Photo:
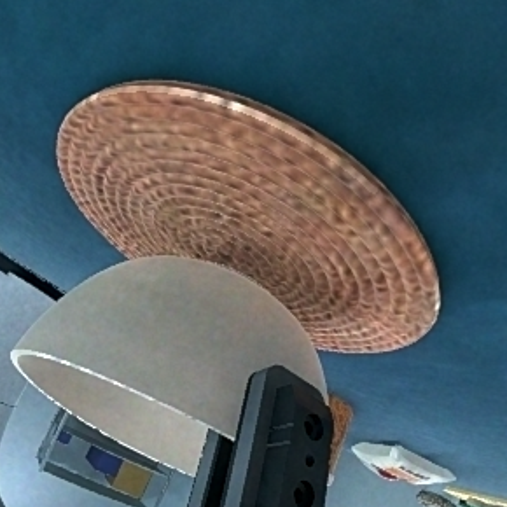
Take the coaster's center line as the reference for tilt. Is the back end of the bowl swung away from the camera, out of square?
No

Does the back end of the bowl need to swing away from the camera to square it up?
Yes

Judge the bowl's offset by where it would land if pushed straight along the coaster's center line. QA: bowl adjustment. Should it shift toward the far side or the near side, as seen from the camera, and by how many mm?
Near side, 13.0 mm

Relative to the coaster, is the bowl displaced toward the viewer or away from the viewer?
Away from the viewer

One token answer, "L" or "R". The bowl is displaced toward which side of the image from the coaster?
R
